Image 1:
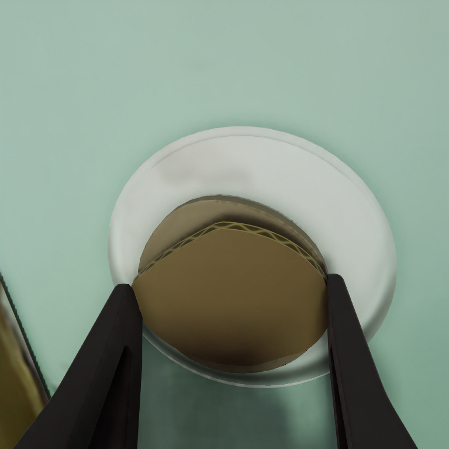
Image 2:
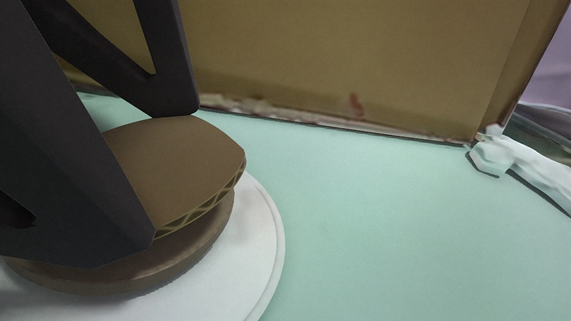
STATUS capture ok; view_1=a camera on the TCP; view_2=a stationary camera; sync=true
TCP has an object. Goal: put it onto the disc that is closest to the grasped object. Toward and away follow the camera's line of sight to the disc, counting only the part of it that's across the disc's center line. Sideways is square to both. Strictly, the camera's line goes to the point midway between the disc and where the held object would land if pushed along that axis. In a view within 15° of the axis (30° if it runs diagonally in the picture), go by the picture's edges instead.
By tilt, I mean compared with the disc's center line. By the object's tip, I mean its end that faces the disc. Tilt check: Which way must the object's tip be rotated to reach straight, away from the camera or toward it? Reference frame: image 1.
The tip must be rotated 19° away from the camera.
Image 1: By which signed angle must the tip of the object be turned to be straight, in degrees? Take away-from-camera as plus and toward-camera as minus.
+19°
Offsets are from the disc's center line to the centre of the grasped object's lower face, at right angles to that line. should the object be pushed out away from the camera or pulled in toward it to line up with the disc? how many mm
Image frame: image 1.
pushed out away from the camera, 4 mm
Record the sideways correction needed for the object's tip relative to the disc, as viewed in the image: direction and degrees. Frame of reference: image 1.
Right, 7°
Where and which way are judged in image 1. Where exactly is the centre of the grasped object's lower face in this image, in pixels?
[230, 297]
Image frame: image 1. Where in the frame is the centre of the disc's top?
[231, 291]
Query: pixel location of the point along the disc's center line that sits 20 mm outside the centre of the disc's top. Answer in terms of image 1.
[218, 328]
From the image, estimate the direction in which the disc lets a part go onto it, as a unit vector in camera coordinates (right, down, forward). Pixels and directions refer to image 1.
[0.18, -0.34, 0.92]
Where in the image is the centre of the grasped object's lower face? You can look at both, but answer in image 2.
[145, 168]
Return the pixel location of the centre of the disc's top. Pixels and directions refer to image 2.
[135, 191]
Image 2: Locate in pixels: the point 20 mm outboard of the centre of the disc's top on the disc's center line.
[133, 130]
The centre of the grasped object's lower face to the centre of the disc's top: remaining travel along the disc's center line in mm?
10 mm
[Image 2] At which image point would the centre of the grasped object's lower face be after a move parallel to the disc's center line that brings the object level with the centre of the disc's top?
[145, 196]
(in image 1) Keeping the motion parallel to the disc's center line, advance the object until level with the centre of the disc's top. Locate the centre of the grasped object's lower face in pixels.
[236, 281]
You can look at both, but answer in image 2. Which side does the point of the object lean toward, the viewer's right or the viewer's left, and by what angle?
The viewer's right, 19°
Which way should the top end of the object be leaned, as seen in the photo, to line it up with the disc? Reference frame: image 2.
Right
